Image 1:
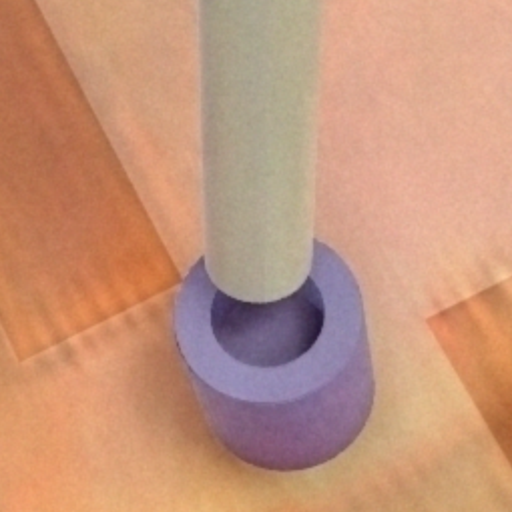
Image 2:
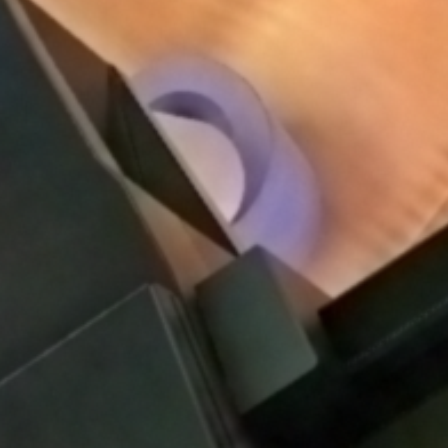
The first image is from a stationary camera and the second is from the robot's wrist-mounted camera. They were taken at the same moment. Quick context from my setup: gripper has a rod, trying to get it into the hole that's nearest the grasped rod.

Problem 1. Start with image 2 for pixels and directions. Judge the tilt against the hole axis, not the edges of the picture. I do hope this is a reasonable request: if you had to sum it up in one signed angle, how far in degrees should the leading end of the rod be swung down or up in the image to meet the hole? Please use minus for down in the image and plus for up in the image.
-14°
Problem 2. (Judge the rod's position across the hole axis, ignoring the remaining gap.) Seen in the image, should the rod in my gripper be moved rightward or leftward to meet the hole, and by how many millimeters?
Leftward, 2.6 mm
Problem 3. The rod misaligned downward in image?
Yes
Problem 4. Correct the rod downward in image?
No
